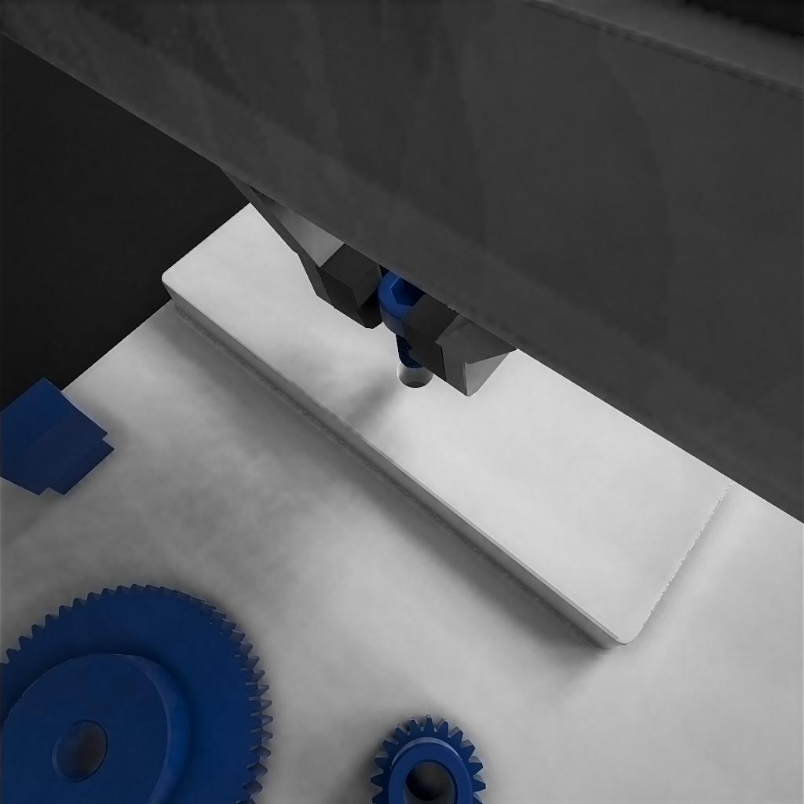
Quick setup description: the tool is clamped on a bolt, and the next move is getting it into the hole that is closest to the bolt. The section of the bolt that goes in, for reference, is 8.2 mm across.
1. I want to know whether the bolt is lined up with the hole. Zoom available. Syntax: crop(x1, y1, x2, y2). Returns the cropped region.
crop(360, 230, 520, 390)
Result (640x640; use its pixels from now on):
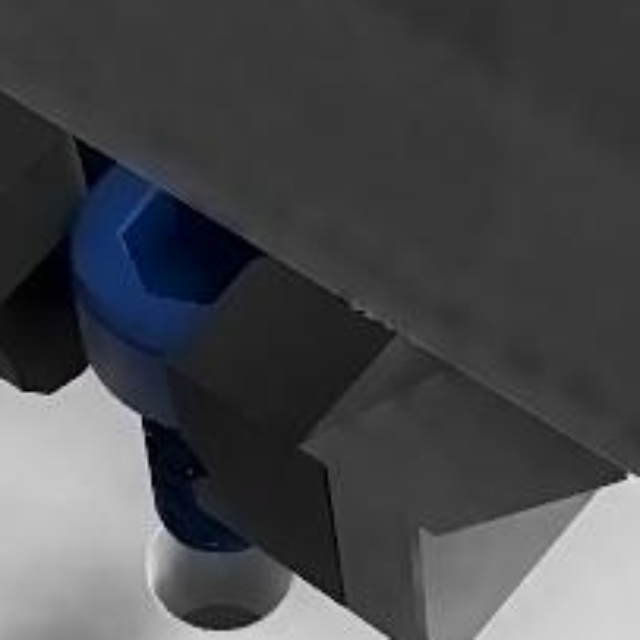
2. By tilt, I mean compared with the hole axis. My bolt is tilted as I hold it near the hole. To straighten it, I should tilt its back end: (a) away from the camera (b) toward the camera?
a
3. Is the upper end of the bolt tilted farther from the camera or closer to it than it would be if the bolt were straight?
closer
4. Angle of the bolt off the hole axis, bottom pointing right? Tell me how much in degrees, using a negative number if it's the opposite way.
+3
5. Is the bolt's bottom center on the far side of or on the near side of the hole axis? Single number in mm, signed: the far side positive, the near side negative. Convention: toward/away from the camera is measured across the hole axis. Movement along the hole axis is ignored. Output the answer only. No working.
0
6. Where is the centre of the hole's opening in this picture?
(220, 565)
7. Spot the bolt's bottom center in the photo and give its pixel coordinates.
(223, 497)
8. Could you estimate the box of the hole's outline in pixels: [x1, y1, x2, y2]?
[149, 504, 290, 627]
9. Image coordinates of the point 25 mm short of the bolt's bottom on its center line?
(201, 273)
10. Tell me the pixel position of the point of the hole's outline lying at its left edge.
(148, 565)
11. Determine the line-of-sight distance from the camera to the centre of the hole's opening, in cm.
14.8 cm
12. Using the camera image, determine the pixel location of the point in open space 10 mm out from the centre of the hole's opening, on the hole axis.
(220, 486)
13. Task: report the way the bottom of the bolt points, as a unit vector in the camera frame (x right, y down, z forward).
[0.07, 0.37, 0.93]
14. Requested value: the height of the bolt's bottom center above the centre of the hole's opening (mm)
9 mm
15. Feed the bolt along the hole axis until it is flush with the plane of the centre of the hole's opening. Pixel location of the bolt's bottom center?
(223, 570)
